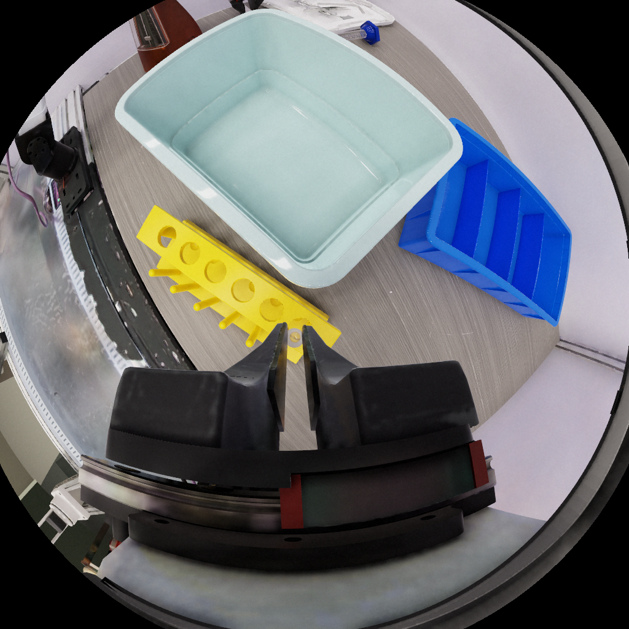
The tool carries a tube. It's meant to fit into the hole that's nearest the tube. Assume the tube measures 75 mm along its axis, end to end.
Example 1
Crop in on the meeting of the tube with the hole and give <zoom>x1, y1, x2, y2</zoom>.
<zoom>240, 280, 340, 380</zoom>
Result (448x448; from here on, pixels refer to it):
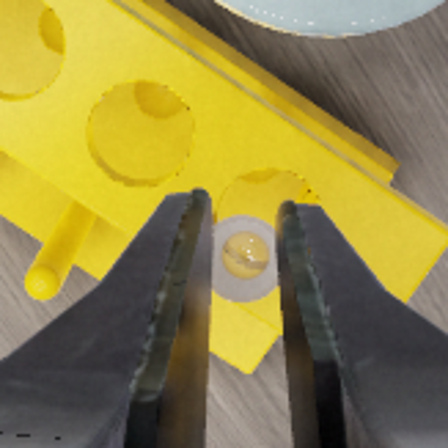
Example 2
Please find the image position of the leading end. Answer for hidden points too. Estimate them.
[245, 255]
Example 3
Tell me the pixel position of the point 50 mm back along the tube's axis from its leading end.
[243, 257]
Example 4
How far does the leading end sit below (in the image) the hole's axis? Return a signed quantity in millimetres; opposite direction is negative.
6.8
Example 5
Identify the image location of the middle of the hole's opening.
[269, 220]
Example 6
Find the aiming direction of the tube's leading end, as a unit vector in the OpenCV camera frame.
[-0.07, 0.09, 0.99]
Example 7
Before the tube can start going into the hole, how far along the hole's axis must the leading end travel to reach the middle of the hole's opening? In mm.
Hard to tell from nearly end-on: roughly 0 to 21 mm. A side view would settle it.
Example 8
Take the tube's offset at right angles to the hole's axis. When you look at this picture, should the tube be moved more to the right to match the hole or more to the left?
right
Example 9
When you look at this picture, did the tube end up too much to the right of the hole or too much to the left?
left
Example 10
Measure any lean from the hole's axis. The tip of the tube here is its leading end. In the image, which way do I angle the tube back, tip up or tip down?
Tip up
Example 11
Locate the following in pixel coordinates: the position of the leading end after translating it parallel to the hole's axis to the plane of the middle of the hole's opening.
[245, 252]
